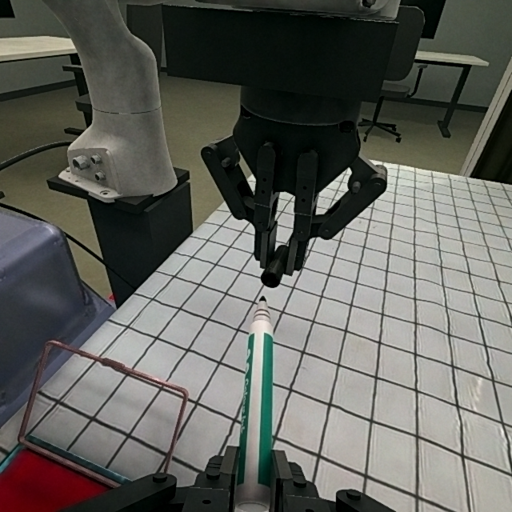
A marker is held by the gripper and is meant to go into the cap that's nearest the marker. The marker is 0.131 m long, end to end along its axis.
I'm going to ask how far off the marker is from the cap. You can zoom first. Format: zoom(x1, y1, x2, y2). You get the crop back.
zoom(200, 250, 300, 350)
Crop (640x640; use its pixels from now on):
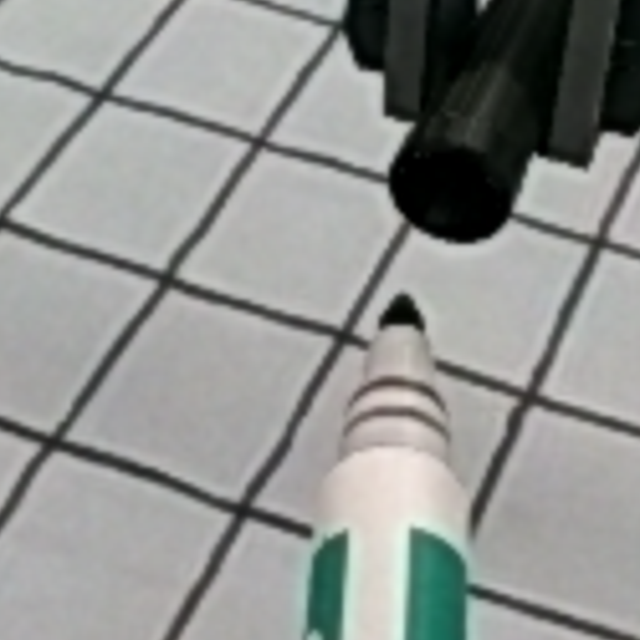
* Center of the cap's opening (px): (448, 194)
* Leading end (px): (403, 296)
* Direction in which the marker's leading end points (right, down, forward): [0.05, -0.61, 0.79]
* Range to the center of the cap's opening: 26.1 cm
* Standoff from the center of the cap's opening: 17.3 mm
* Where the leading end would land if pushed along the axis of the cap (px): (445, 207)
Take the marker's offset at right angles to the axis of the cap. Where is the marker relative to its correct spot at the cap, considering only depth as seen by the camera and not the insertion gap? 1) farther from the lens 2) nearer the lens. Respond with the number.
1
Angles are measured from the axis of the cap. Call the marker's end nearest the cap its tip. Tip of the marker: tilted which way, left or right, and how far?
15.7° to the left
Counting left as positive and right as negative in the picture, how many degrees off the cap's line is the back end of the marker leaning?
-15.7°
